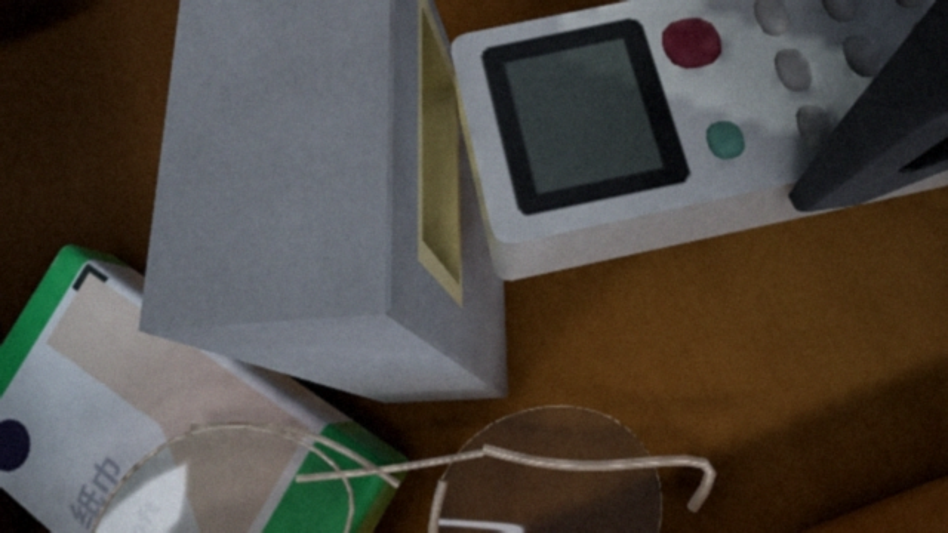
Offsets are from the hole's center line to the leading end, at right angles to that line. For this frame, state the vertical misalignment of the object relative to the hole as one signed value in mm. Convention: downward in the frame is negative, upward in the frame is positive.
-3.0 mm
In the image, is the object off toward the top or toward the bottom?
Bottom
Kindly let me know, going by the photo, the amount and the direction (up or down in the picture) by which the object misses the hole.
Down, 3.0 mm
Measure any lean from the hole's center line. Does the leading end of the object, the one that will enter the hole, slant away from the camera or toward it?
toward
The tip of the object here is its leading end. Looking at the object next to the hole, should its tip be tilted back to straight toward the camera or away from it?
Its tip should be tilted back away from the camera.
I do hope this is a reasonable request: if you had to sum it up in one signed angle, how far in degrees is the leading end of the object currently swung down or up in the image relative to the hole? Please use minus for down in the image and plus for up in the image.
-5°
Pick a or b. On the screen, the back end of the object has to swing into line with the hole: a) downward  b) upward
a
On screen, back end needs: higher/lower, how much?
Lower, 5°
